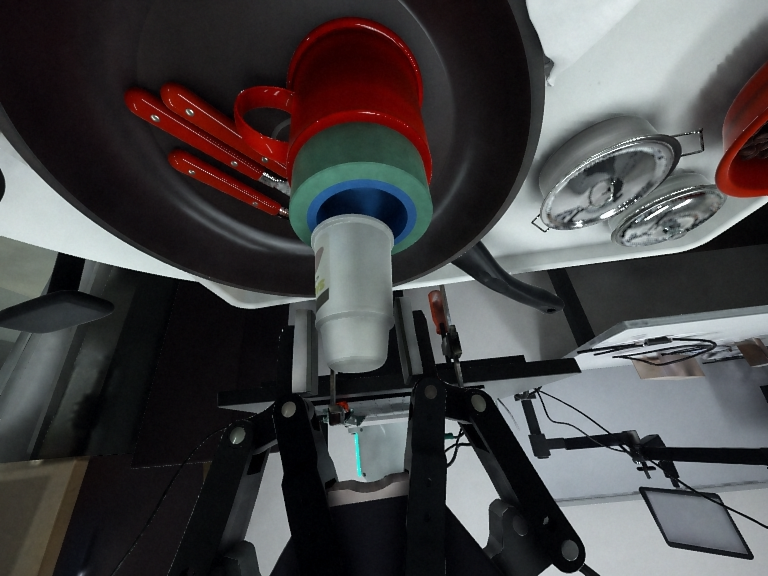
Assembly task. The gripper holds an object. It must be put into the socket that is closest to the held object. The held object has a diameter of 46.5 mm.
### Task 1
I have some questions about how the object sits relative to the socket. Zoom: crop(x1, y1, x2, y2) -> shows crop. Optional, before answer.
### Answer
crop(240, 120, 500, 380)
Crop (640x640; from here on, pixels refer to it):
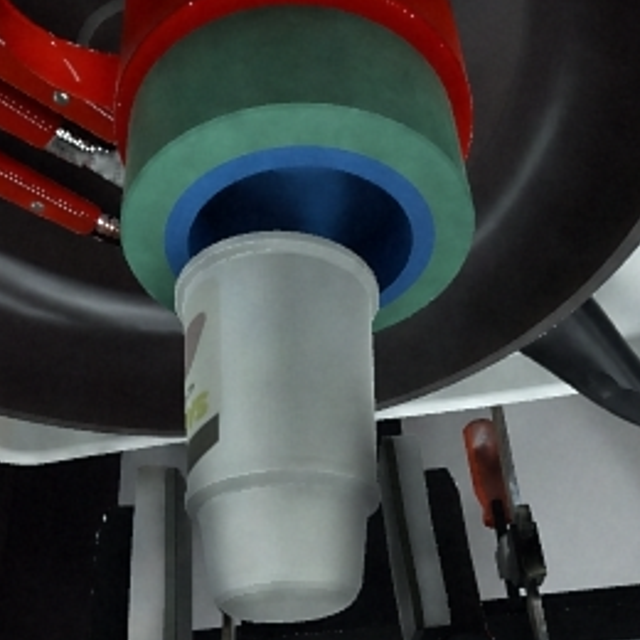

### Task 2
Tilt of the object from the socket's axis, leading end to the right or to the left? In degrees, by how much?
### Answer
1° right

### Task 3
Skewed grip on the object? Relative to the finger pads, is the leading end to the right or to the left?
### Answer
right

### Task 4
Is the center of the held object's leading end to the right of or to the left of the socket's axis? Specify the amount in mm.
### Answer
5.8 mm left

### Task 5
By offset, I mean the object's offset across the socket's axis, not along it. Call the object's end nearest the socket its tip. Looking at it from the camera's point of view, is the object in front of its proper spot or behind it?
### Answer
behind

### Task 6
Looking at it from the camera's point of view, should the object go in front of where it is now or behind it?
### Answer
front

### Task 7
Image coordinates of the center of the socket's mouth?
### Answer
[302, 252]

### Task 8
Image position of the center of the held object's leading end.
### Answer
[278, 299]

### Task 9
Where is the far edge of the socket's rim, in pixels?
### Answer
[304, 317]

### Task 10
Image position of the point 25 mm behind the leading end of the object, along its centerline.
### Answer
[281, 393]

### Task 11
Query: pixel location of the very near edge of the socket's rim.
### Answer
[299, 166]

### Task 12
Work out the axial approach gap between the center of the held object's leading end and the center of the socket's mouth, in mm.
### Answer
1.1

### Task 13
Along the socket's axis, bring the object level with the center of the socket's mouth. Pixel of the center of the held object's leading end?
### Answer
[278, 295]

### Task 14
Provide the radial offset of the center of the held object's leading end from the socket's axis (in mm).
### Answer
15.7
